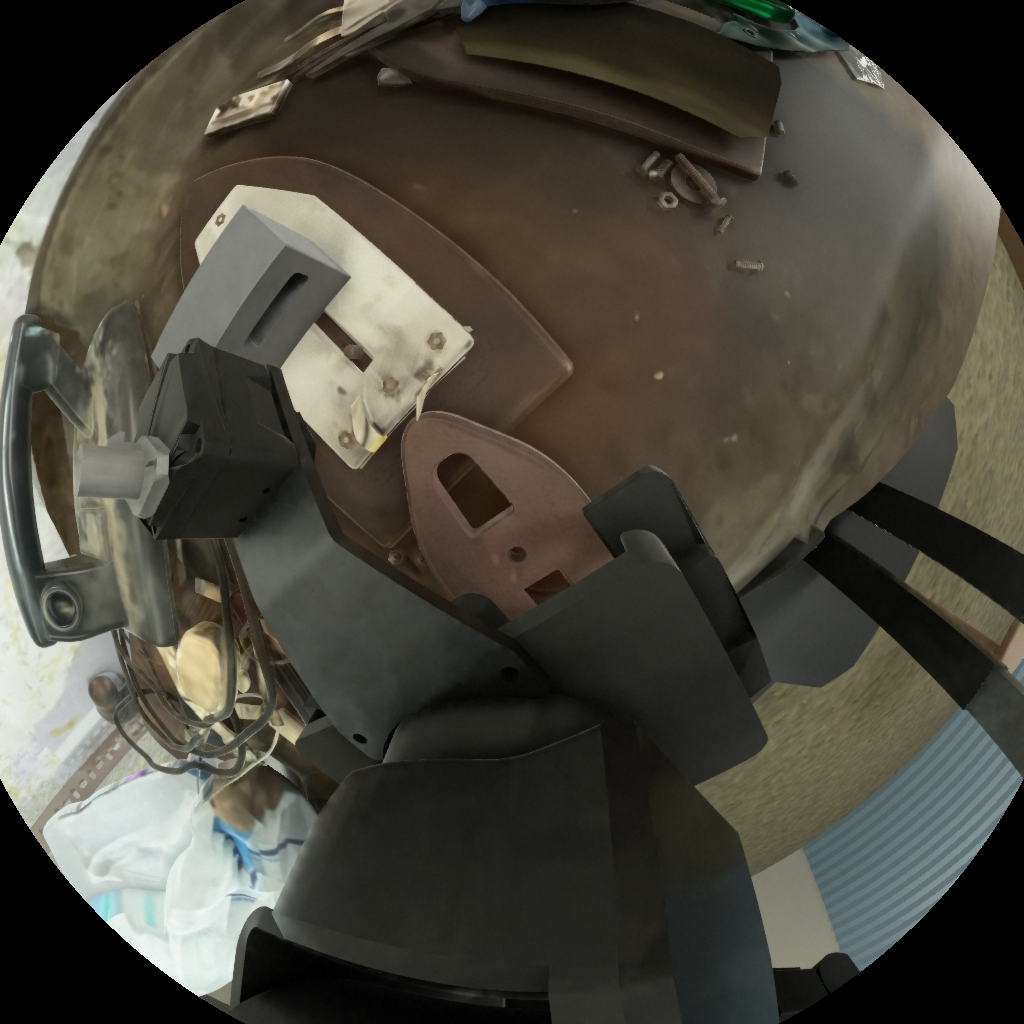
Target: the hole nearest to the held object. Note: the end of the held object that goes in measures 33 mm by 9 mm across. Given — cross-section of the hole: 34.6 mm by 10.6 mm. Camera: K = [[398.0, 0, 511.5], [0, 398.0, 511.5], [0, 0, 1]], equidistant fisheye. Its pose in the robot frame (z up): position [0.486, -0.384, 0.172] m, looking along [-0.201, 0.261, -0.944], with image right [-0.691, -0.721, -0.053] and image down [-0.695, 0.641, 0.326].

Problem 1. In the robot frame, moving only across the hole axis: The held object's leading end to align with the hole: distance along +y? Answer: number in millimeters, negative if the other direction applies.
+3.4
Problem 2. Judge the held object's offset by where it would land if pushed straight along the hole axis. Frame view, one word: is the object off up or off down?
up
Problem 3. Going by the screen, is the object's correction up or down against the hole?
The correction is down on the screen.
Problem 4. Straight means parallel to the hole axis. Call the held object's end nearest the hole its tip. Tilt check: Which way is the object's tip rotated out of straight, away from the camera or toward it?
The tip is rotated 4° toward the camera.
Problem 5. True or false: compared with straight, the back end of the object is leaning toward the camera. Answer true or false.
false
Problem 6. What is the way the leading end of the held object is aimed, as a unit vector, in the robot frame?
[0.99, -0.14, 0.03]
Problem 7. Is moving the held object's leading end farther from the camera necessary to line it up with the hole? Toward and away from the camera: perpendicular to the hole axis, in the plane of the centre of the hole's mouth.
no
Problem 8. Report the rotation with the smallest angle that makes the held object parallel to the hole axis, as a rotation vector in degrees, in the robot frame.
[0, 2, 8]
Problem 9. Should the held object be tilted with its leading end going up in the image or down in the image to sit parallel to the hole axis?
down
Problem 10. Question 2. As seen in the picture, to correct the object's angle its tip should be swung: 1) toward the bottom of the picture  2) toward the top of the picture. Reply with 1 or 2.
1
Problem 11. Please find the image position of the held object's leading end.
[414, 417]
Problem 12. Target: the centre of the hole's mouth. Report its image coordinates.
[274, 311]
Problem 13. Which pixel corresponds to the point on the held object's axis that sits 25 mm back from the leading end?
[453, 468]
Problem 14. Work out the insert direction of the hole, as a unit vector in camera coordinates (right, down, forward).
[-0.69, -0.69, -0.20]
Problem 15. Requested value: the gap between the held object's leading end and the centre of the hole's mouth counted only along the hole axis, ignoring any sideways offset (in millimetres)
66.9
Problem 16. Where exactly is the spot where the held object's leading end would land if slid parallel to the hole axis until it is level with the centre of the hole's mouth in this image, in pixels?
[307, 310]
